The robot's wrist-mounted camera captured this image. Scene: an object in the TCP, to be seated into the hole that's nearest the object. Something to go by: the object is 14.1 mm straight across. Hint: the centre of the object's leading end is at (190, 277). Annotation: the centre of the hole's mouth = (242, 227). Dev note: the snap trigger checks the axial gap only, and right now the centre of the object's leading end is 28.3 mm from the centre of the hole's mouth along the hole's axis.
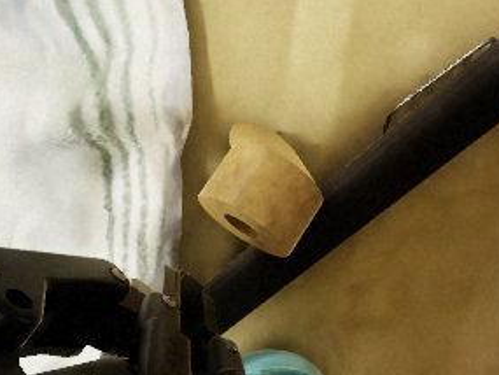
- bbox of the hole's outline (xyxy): [223, 214, 261, 239]
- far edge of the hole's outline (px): (239, 230)
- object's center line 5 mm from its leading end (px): (184, 287)
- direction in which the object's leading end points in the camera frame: [0.54, -0.80, 0.27]
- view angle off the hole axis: 78°
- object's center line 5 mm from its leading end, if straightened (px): (183, 287)
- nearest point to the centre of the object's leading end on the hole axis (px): (203, 285)
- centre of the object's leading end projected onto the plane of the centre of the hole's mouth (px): (229, 220)
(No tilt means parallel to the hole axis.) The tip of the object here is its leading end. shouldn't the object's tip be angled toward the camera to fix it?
yes
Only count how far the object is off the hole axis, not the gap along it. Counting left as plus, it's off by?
6.0 mm
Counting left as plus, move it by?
-6.0 mm
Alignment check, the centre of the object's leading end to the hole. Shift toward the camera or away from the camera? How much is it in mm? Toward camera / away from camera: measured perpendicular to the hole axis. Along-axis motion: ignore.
Can't tell exactly from this view: somewhere between 11.0 mm toward and 3.0 mm away. I'd look again from closer, or from another side.
